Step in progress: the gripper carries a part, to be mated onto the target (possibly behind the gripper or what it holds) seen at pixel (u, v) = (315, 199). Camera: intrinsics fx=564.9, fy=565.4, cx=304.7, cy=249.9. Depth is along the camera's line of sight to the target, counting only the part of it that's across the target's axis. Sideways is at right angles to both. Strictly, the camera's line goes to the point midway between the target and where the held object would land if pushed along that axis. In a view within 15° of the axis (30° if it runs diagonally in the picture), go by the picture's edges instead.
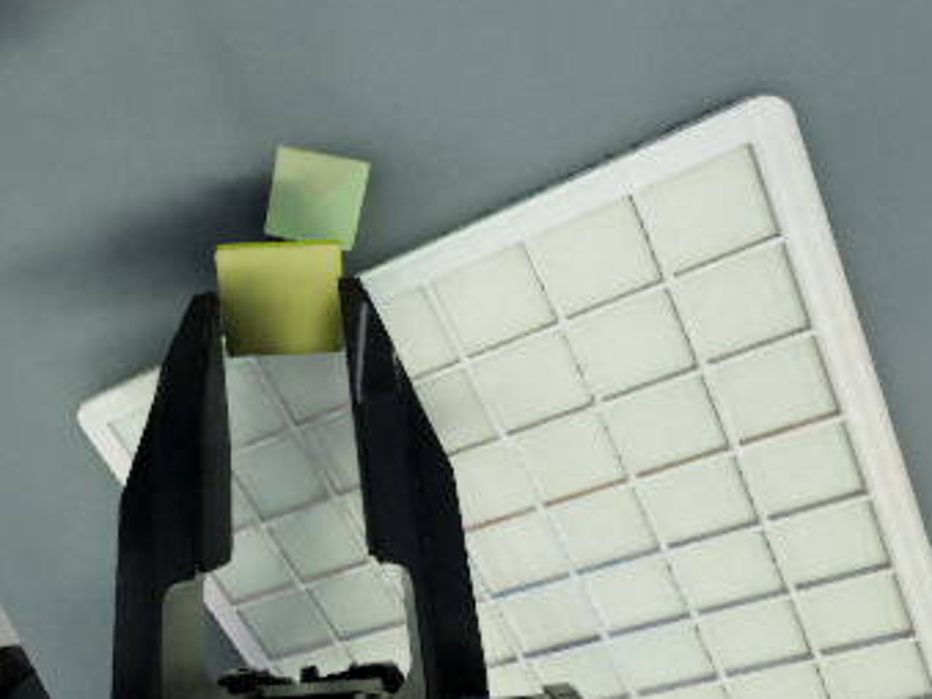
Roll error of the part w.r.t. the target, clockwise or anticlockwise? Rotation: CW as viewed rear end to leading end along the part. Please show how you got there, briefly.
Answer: Across its leading end, its midline runs from (222, 299) to (341, 294)
Matched to the target, that would run from (222, 288) to (339, 305)
So it's rolled about 12° anticlockwise
Answer: Anticlockwise

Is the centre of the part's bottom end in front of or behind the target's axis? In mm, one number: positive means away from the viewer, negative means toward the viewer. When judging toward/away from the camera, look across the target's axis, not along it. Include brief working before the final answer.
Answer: Leading end at (281, 296), target at (315, 199)
Gap along the axis ≈ 43.8 mm
Pushed straight on, it lands at (305, 241)
Its miss has a component of 41.8 px away from the viewer
Scale that way ≈ 3.28 px/mm
Offset = 41.8 / 3.28 = 12.7 mm
Answer: 12.7

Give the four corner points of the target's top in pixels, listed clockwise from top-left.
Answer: (277, 145), (370, 163), (351, 252), (263, 234)

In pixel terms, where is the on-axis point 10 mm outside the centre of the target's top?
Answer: (311, 207)

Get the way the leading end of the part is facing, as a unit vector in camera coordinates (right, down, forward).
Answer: [-0.02, -0.38, 0.92]
